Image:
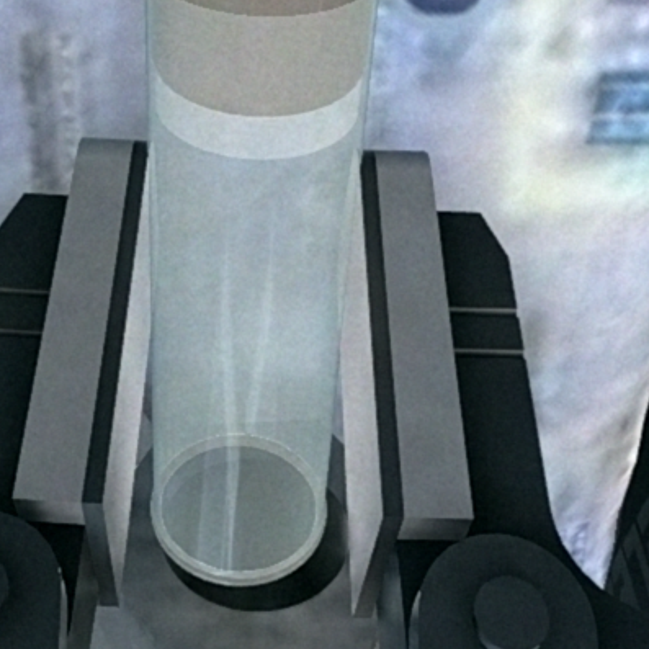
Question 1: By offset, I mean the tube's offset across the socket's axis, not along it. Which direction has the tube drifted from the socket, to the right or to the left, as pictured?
It has drifted to the left.

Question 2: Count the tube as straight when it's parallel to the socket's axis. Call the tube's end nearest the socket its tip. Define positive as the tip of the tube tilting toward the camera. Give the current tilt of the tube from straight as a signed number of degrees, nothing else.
-4
